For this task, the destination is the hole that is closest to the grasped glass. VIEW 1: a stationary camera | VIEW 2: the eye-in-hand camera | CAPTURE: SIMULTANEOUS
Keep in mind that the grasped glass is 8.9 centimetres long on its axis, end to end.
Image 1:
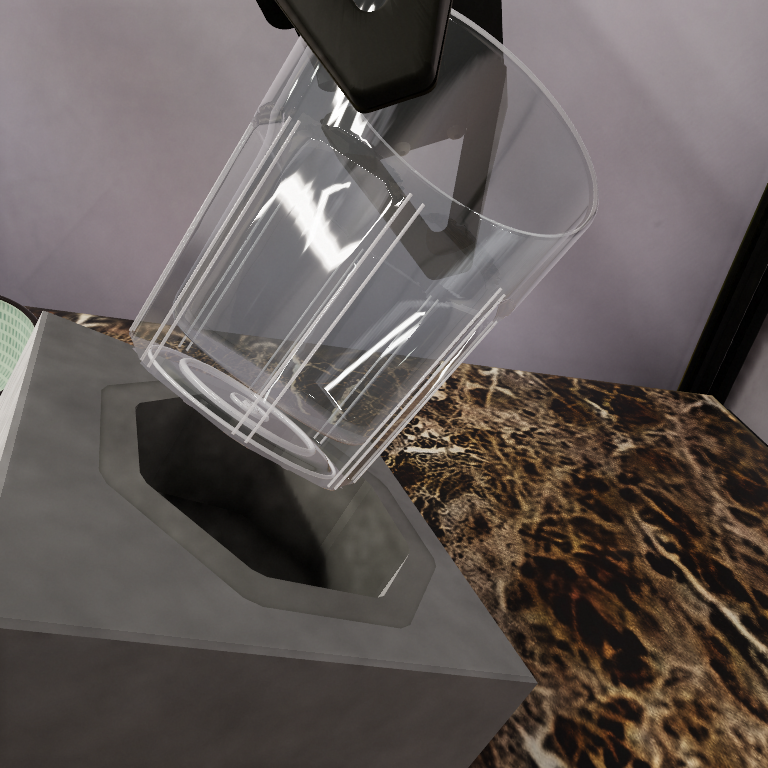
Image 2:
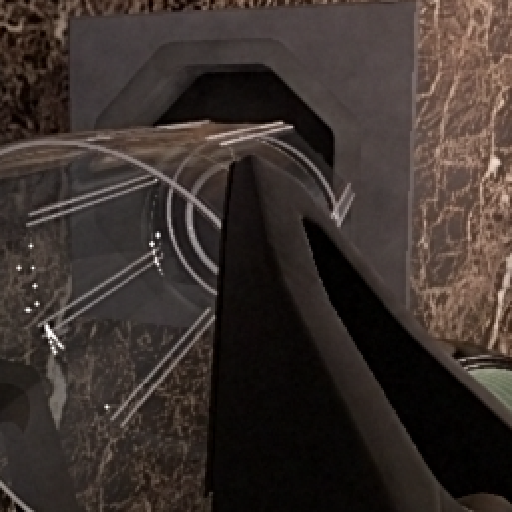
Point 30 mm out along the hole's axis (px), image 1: (344, 382)
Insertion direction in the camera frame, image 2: [0.31, -0.08, 0.95]
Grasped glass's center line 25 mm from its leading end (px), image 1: (304, 333)
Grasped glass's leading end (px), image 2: (248, 222)
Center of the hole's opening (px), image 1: (281, 481)
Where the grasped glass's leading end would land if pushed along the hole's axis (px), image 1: (229, 439)
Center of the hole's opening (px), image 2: (217, 176)
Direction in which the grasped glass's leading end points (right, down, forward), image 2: [0.45, -0.21, 0.87]
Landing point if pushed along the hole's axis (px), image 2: (253, 218)
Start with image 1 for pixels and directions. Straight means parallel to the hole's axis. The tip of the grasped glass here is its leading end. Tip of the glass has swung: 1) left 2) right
1
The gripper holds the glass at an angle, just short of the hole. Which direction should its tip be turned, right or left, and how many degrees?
Right, 4 degrees
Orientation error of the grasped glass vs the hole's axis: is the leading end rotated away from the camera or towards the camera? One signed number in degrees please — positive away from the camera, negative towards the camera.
-11
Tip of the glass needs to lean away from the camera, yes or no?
Yes
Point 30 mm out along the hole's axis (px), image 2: (192, 187)
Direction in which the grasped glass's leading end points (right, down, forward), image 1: [-0.59, 0.81, -0.01]
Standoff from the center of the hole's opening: 8.4 mm
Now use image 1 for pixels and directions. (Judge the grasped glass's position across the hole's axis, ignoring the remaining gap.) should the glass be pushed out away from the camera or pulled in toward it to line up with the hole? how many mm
pulled in toward the camera, 6.0 mm
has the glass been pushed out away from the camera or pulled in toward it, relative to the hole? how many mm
pushed out away from the camera, 6.0 mm
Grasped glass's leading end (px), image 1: (245, 412)
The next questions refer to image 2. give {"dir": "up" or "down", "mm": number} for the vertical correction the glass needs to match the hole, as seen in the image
{"dir": "up", "mm": 13.0}
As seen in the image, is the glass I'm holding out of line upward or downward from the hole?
downward
